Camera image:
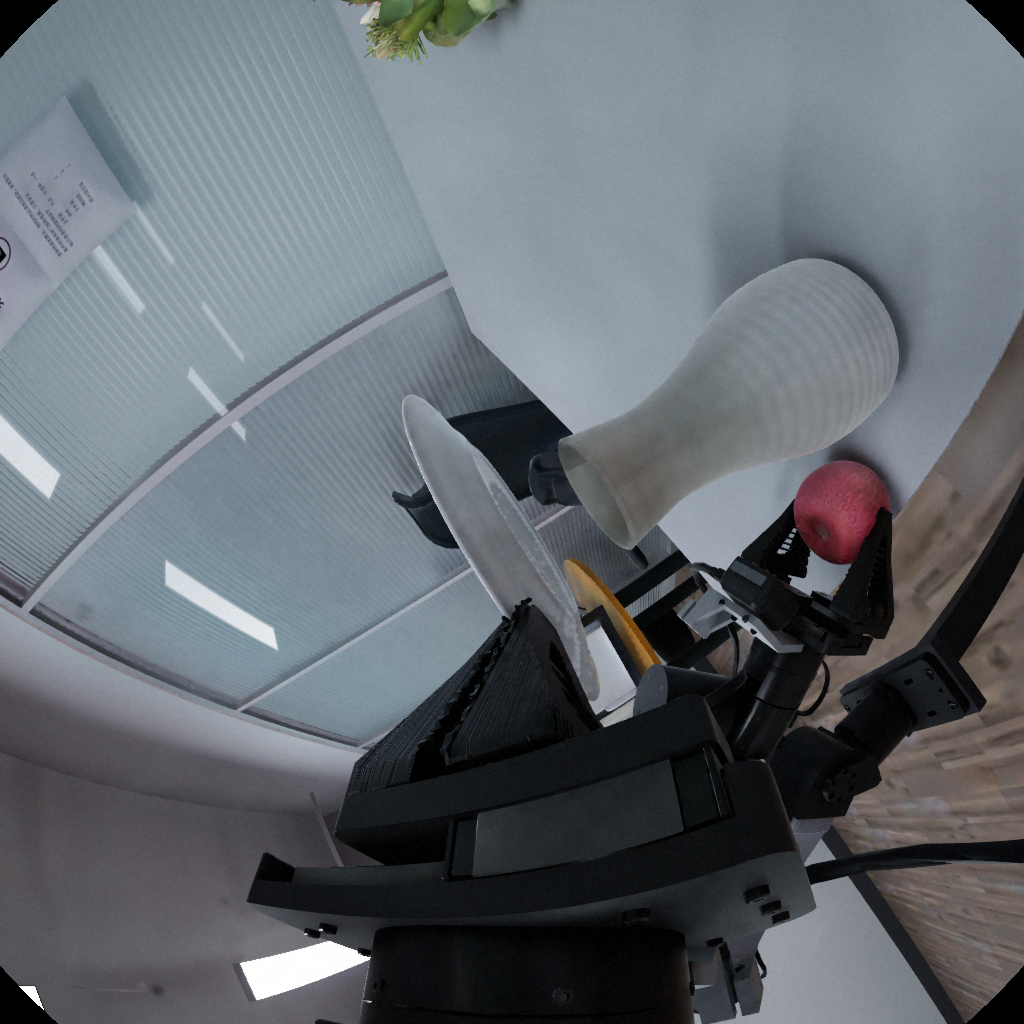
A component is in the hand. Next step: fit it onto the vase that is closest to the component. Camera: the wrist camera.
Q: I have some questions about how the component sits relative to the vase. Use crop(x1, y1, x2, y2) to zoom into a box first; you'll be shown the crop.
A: crop(340, 360, 700, 720)
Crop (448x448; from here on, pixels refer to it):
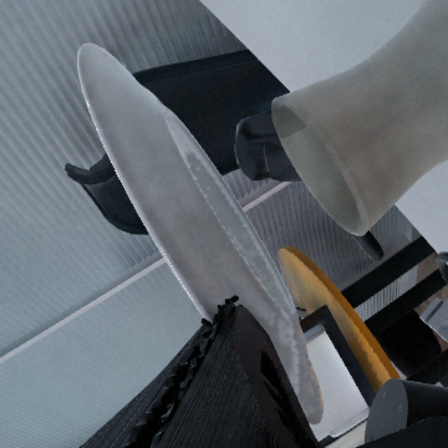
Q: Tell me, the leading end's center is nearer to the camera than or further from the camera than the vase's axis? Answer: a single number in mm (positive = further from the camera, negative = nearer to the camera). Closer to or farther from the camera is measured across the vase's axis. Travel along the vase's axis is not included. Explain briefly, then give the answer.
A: Leading end at [233, 214], vase at [315, 169]
Gap along the axis ≈ 33.9 mm
Pushed straight on, it lands at [311, 163]
Its miss has a component of 0.8 px further from the camera
Scale that way ≈ 0.65 px/mm
Offset = 0.8 / 0.65 = 1.2 mm
Final answer: 1.2
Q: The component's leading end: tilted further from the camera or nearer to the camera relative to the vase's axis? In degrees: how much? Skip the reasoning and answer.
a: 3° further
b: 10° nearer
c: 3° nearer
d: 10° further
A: b
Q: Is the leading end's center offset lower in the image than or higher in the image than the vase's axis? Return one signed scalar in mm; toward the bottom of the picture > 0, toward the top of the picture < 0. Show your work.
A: Leading end at [233, 214], vase at [315, 169]
Gap along the axis ≈ 33.9 mm
Pushed straight on, it lands at [311, 163]
Its miss has a component of 7.1 px toward the top of the picture
Scale that way ≈ 2.75 px/mm
Offset = 7.1 / 2.75 = 2.6 mm
Final answer: -2.6
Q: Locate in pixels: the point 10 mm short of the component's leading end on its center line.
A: [209, 228]
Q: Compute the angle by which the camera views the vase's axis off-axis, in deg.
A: 76°
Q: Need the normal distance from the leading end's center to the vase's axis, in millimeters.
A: 2.9 mm
